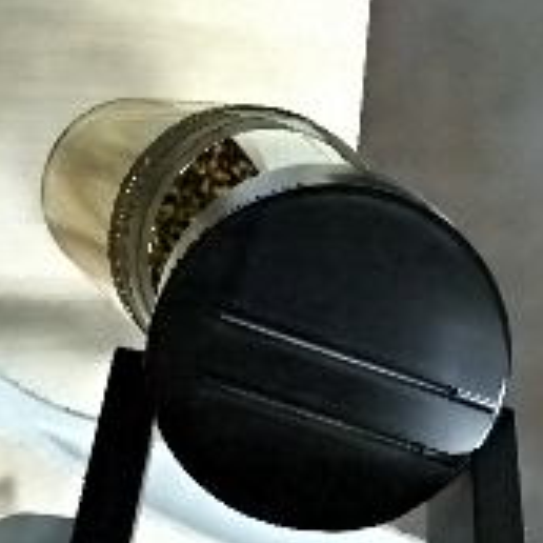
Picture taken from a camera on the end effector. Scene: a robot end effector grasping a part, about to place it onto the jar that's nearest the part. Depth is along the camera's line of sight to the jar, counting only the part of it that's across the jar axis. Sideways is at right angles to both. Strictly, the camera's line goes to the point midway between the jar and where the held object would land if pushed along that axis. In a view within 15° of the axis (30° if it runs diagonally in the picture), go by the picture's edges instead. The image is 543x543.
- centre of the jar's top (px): (272, 254)
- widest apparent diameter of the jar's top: 275 px
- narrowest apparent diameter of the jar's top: 249 px
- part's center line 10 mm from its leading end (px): (325, 347)
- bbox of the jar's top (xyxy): [136, 114, 393, 386]
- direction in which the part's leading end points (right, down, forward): [-0.01, -0.27, 0.96]
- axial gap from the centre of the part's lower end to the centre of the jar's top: 13 mm

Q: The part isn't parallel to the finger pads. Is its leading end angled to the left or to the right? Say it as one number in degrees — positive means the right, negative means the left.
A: -0.5

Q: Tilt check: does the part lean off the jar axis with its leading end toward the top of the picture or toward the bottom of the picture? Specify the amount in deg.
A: up, 11.7°

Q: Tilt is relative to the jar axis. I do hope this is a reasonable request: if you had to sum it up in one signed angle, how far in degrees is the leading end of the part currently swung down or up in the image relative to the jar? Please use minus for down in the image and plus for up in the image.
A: +11.7°

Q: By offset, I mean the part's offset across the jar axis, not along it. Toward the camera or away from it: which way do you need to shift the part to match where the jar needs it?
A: Toward

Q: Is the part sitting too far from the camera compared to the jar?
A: Yes

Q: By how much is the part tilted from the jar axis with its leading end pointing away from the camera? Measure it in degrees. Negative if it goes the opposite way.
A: +17.2

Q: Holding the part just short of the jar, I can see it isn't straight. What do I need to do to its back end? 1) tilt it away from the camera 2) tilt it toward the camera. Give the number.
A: 1
